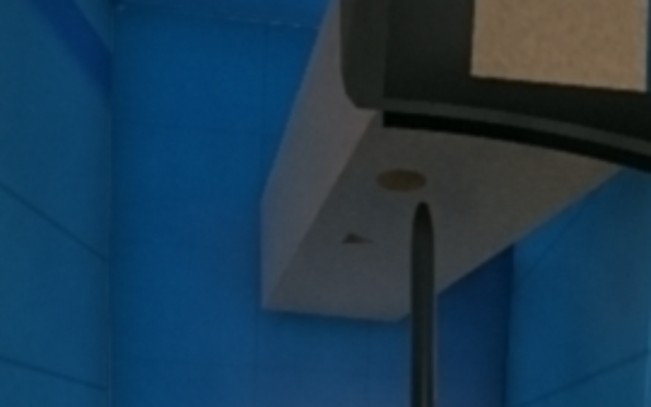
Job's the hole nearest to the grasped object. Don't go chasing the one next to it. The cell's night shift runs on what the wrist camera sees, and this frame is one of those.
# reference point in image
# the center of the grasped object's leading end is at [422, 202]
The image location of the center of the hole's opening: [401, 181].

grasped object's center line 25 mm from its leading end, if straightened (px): [421, 359]
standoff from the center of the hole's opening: 3.9 mm

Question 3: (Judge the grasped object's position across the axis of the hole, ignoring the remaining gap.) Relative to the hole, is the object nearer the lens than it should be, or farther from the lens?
Nearer
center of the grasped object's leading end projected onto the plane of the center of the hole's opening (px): [422, 177]
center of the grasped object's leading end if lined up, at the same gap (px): [401, 205]
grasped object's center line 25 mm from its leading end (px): [422, 359]
